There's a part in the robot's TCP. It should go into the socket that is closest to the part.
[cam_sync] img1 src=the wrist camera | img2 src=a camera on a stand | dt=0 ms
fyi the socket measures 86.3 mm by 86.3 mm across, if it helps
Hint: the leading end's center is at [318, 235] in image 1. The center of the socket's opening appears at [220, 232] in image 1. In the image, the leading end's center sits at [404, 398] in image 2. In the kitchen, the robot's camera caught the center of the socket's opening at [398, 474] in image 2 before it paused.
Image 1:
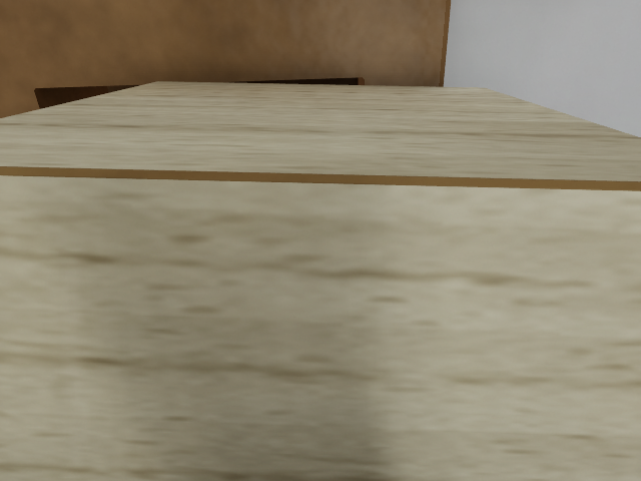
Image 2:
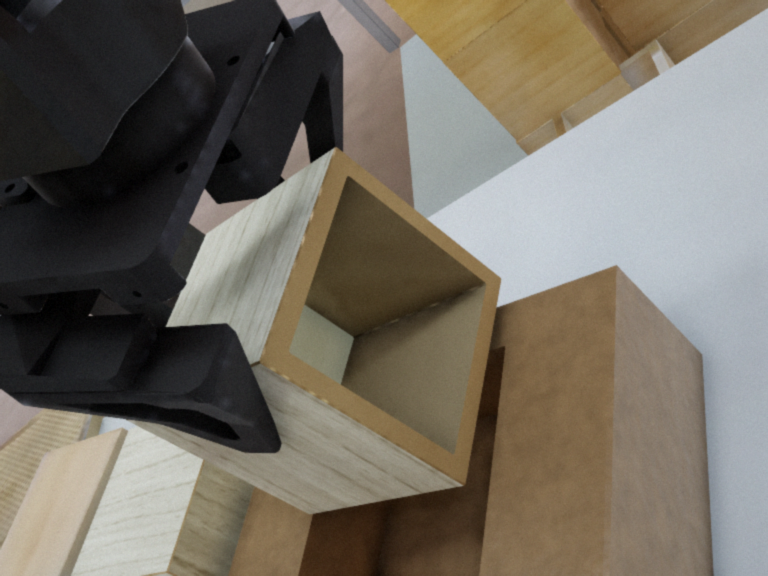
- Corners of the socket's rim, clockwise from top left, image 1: [33, 88], [364, 77], [362, 341], [116, 343]
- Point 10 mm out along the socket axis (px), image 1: [211, 248]
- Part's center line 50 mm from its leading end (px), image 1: [309, 340]
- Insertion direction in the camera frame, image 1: [0.03, -0.48, 0.88]
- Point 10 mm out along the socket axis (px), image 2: [379, 462]
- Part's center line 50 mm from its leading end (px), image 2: [304, 334]
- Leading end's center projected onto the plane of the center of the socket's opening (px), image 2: [410, 403]
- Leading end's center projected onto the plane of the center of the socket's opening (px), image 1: [318, 229]
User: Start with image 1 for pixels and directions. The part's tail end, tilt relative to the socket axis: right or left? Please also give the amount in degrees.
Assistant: Left, 1°
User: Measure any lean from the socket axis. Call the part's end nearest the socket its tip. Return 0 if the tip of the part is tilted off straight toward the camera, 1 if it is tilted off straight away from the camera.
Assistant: 1
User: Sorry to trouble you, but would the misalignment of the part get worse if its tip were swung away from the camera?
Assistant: Yes
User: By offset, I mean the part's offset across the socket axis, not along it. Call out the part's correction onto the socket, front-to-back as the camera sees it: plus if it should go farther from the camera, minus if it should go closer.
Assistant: +10 mm
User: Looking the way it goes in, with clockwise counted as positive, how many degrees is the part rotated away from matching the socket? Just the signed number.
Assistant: +3
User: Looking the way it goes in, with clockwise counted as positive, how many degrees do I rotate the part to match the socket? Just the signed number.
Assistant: -3
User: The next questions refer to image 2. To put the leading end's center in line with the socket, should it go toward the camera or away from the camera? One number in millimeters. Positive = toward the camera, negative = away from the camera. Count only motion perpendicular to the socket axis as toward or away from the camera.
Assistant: 17
